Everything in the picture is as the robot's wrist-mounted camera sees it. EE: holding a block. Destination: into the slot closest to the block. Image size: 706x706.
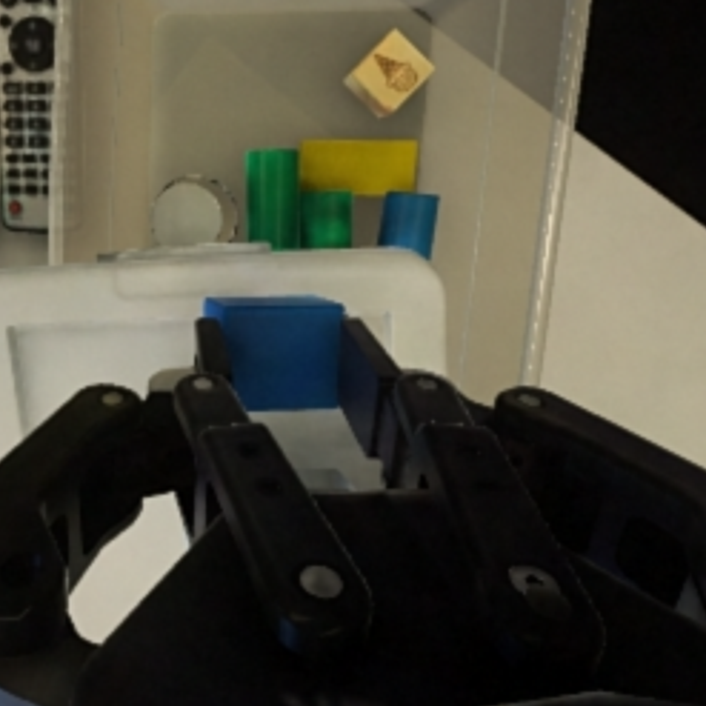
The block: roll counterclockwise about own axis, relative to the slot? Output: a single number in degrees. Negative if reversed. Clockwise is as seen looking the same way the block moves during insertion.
6.2
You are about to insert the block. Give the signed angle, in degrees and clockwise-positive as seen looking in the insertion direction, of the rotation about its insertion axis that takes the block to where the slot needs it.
+6.2°
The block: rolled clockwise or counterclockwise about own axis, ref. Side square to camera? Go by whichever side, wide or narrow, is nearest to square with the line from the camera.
Counterclockwise
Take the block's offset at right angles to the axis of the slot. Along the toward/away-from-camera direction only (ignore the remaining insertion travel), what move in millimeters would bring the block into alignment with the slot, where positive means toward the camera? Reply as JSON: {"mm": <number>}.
{"mm": 5.2}
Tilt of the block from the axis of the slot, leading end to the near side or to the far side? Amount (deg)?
Near side, 2.3 degrees
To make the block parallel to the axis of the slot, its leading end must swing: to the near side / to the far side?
Far side
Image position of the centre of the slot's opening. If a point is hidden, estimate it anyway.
[288, 484]
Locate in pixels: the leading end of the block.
[268, 402]
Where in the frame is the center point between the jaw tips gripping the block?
[274, 345]
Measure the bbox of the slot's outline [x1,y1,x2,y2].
[219, 468, 363, 501]
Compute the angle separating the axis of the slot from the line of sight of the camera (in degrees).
62.1 degrees
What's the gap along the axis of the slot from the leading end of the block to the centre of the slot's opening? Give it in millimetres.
21.9 mm
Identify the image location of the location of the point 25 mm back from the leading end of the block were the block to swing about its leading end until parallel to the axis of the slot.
[271, 317]
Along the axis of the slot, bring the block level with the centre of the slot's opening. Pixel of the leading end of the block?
[265, 473]
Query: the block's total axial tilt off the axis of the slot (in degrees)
2.3 degrees
